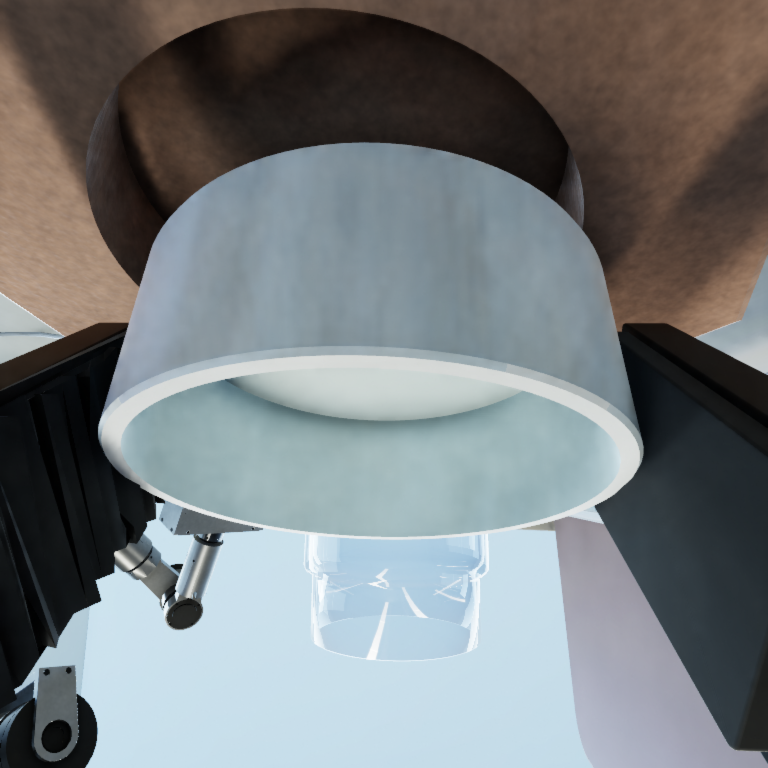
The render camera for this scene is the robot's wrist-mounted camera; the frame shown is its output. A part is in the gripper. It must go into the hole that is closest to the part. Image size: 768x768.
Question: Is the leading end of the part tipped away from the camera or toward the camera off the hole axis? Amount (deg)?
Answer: 0.5° toward
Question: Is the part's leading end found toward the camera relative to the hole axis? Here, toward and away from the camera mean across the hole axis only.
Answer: no
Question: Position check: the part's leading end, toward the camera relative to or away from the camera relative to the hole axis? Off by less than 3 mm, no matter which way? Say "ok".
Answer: away
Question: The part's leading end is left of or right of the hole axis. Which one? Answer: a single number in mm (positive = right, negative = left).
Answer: +6.4
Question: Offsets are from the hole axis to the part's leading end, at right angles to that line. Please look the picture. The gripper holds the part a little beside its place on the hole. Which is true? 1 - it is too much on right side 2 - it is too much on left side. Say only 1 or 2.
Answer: 1
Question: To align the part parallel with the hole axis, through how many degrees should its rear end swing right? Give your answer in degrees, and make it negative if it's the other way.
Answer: -0.4
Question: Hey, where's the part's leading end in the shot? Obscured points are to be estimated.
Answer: (376, 319)
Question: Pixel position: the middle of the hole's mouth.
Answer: (340, 256)
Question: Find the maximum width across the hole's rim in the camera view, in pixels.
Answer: 501
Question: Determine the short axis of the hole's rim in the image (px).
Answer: 358
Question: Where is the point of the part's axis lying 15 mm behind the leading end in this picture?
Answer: (372, 403)
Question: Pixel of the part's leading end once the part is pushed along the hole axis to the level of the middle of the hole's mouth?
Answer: (377, 285)
